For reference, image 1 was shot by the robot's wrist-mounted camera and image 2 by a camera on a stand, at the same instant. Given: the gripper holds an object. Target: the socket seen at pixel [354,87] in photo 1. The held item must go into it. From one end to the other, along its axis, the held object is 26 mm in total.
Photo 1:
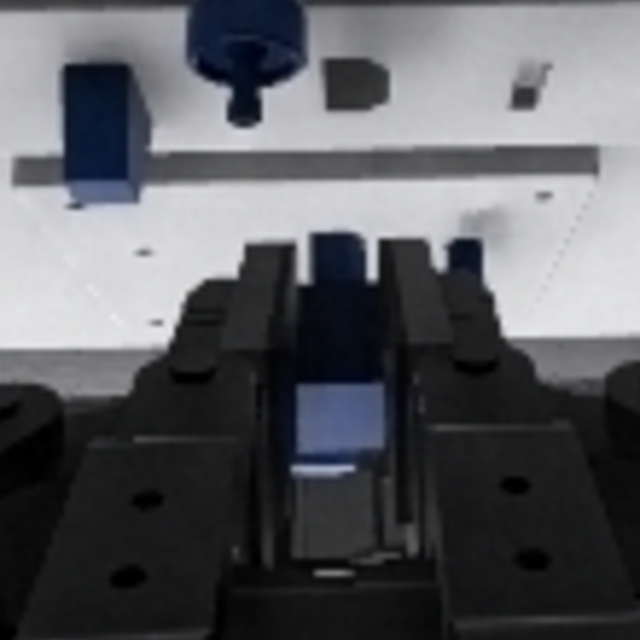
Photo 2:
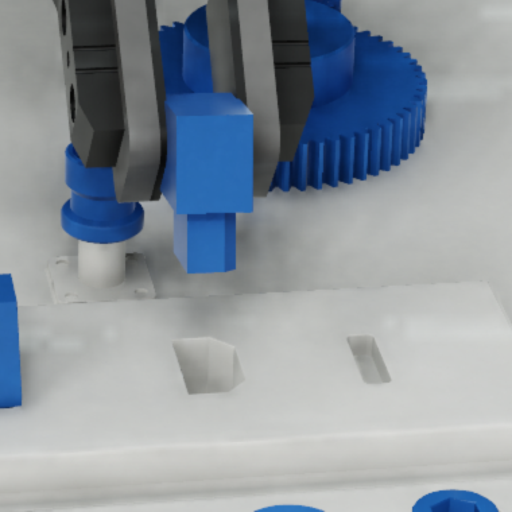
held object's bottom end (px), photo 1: (338, 260)
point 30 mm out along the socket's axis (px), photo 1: (357, 275)
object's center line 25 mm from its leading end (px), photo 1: (341, 413)
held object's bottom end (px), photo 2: (205, 261)
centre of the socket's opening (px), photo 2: (208, 365)
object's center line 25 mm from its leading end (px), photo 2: (205, 109)
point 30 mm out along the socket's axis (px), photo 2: (214, 204)
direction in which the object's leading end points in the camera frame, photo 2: [-0.01, 0.99, 0.16]
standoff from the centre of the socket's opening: 24.7 mm
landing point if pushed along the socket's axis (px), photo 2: (200, 394)
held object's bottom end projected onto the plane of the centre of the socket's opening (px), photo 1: (337, 114)
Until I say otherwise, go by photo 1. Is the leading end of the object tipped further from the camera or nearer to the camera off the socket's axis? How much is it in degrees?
further, 15°
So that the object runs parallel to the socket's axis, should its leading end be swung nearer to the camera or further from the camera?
nearer
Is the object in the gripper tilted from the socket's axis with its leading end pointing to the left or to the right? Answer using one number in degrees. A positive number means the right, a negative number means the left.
-1
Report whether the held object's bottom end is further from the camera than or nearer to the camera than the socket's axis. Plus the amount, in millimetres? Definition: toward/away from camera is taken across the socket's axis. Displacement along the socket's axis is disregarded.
further, 9.7 mm
